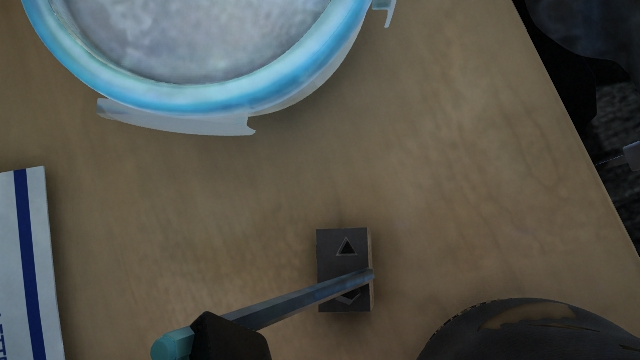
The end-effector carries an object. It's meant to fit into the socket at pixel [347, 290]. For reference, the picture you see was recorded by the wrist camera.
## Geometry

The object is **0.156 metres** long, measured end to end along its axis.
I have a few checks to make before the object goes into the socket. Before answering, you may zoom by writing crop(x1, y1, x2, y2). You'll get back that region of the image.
crop(320, 240, 420, 340)
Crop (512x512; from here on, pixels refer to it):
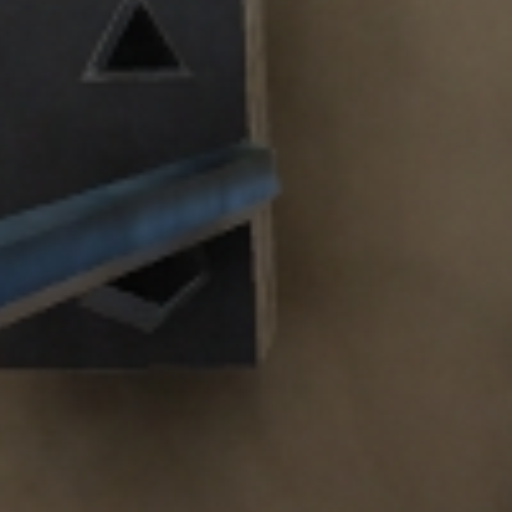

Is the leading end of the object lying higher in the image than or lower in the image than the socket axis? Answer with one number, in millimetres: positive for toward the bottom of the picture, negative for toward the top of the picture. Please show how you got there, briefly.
Leading end at (247, 180), socket at (143, 260)
Gap along the axis ≈ 1.0 mm
Pushed straight in, it lands at (248, 179)
Its miss has a component of 82.3 px toward the top of the picture
Scale that way ≈ 11.27 px/mm
Offset = 82.3 / 11.27 = 7.3 mm
Final answer: -7.3

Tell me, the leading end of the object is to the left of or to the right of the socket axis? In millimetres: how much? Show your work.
Leading end at (247, 180), socket at (143, 260)
Gap along the axis ≈ 1.0 mm
Pushed straight in, it lands at (248, 179)
Its miss has a component of 105.2 px to the right
Scale that way ≈ 11.14 px/mm
Offset = 105.2 / 11.14 = 9.4 mm
Final answer: 9.4 mm right

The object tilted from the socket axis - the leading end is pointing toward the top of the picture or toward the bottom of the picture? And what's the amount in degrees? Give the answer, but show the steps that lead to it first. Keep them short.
Leading end at (247, 180)
50 mm back along its center line: (50, 254)
If it were straight, that would be at (202, 232)
The difference has a component of 26.3 px toward the bottom of the picture
At about 13.7 px/mm, that's 26.3 / 13.7 = 1.9 mm
Its rear end leans asin(1.9 / 50) = 2° that way, so its leading end points toward the top of the picture
Final answer: 2° up
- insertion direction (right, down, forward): [0.14, 0.08, 0.99]
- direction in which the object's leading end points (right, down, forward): [0.37, 0.04, 0.93]
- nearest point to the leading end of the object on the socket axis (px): (142, 261)
